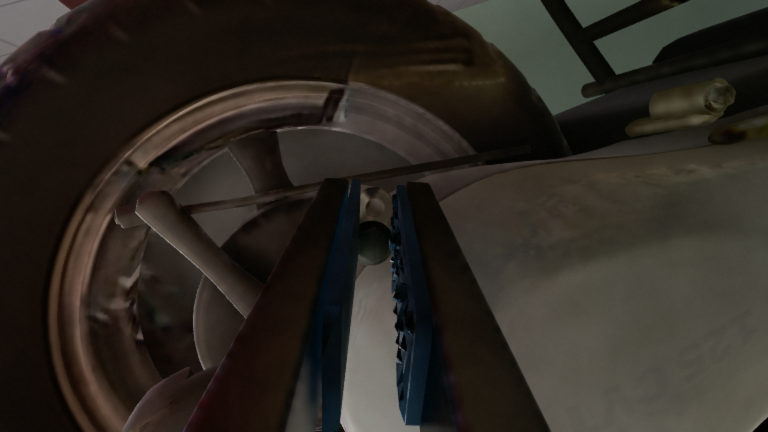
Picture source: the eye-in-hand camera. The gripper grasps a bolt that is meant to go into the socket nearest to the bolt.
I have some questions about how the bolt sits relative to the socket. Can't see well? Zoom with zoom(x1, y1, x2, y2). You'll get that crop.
zoom(300, 170, 400, 270)
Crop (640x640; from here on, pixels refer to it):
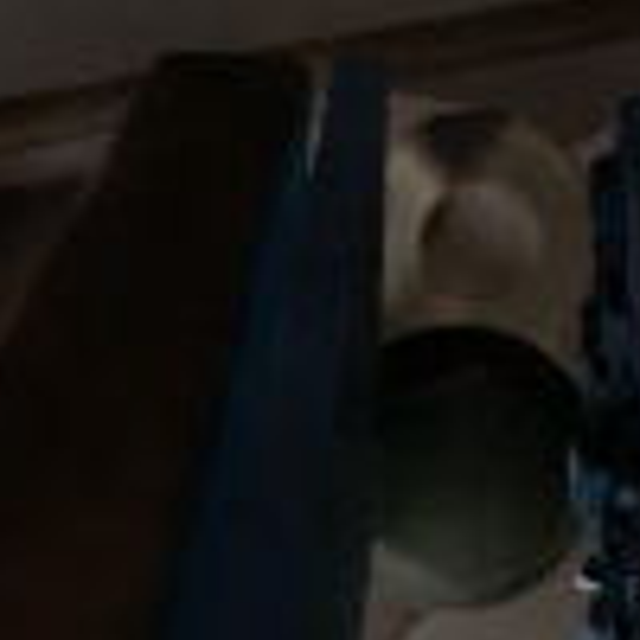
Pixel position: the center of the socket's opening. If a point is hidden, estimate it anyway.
(478, 239)
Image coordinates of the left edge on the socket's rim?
(423, 240)
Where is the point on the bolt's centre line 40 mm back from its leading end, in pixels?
(475, 491)
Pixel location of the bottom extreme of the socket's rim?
(478, 294)
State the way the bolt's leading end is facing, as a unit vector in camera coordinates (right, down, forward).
[-0.15, -0.10, 0.98]
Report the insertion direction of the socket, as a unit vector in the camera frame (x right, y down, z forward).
[-0.26, -0.11, 0.96]
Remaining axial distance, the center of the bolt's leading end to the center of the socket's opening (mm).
Unclear when looking along the axis: about 0 to 11 mm. A side view would help.
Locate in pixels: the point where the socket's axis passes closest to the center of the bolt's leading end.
(502, 248)
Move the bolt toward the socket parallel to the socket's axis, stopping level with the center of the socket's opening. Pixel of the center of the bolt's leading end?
(367, 350)
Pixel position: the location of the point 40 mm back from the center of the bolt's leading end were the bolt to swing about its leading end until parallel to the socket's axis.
(582, 504)
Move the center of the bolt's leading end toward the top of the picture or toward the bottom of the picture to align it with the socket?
up
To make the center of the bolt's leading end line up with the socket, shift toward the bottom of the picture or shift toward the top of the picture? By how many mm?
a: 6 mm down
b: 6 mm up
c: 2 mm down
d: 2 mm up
b
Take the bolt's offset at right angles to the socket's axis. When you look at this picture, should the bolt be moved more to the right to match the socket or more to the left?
right
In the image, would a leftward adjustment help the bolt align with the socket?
No
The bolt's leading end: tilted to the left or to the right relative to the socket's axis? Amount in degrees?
right, 6 degrees
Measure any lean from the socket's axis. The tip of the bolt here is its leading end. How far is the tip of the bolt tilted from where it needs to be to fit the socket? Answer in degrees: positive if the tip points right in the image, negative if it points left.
+6°
